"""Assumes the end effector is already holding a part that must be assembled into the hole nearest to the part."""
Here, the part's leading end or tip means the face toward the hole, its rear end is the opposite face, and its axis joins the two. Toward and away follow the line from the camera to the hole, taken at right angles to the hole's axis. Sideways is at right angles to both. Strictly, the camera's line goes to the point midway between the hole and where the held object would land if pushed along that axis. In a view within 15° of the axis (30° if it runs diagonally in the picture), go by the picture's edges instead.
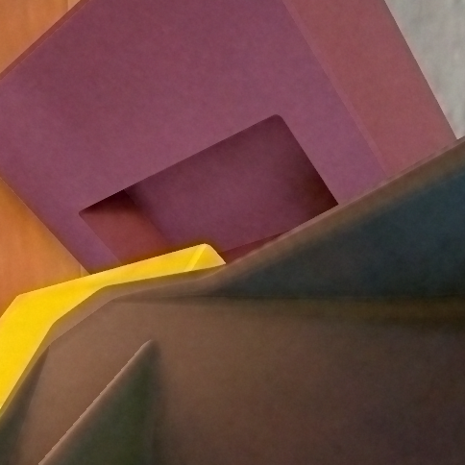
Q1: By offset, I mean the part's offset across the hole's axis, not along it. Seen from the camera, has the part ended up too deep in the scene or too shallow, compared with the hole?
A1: Too shallow
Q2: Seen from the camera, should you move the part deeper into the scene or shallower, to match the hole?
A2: Deeper
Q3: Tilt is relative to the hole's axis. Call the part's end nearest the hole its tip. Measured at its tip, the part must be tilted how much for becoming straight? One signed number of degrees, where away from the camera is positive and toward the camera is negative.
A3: +5.9°
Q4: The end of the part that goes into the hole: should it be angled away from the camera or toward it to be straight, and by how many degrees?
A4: Away from the camera, 5.9°
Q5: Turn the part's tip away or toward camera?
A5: away
